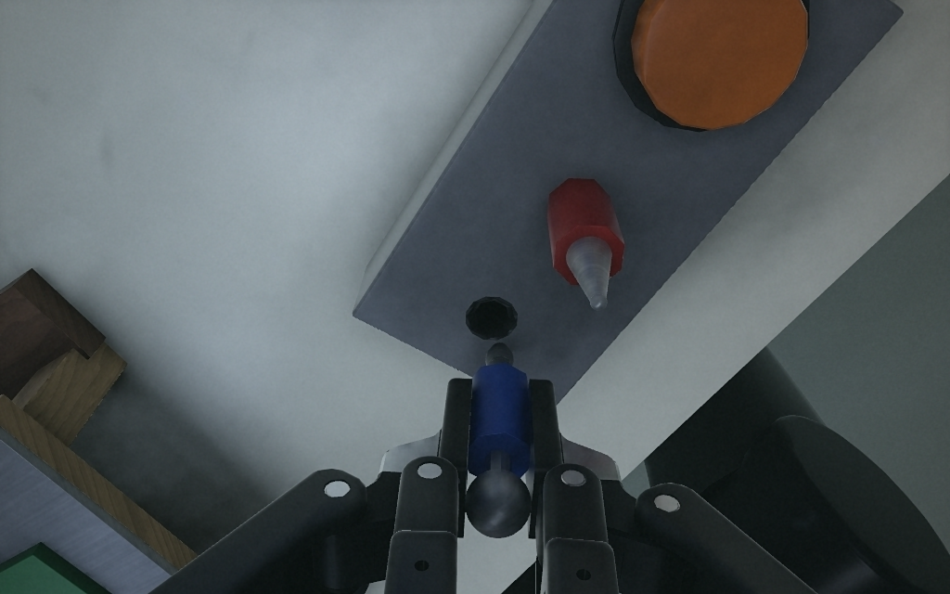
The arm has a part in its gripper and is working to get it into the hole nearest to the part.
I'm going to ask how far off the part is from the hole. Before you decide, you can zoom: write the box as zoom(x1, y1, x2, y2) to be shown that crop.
zoom(420, 280, 580, 440)
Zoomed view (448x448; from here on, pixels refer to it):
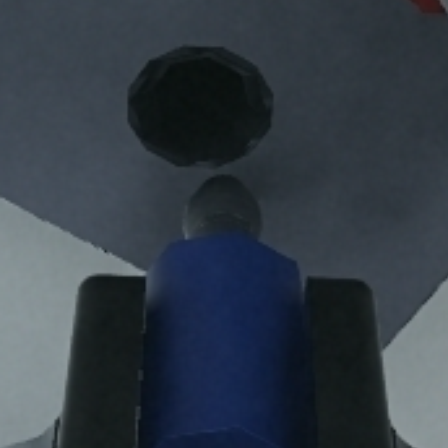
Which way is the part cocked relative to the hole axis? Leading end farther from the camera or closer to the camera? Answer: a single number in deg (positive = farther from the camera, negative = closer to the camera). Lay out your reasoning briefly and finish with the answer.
If it were straight, the part would be seen about 35° from end-on
It's seen about 35° from end-on
Its tail end leans 35 - 35 = 0°
Answer: 0
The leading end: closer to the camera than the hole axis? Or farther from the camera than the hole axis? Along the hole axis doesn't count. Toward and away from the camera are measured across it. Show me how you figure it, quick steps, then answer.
Leading end at (223, 193), hole at (200, 107)
Gap along the axis ≈ 3.2 mm
Pushed straight in, it lands at (223, 175)
Its miss has a component of 67.3 px farther from the camera
Scale that way ≈ 7.93 px/mm
Offset = 67.3 / 7.93 = 8.5 mm
Answer: farther
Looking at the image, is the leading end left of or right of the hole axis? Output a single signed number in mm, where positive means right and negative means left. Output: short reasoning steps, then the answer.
Leading end at (223, 193), hole at (200, 107)
Gap along the axis ≈ 3.2 mm
Pushed straight in, it lands at (223, 175)
Its miss has a component of 23.6 px right
Scale that way ≈ 9.57 px/mm
Offset = 23.6 / 9.57 = 2.5 mm
Answer: 2.5
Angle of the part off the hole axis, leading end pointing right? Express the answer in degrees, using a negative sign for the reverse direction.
0
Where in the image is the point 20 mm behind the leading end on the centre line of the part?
(221, 312)
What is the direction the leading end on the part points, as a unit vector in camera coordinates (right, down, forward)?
[0.03, -0.52, 0.86]
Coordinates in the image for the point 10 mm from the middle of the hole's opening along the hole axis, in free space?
(199, 162)
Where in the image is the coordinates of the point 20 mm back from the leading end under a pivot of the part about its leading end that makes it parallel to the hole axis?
(223, 313)
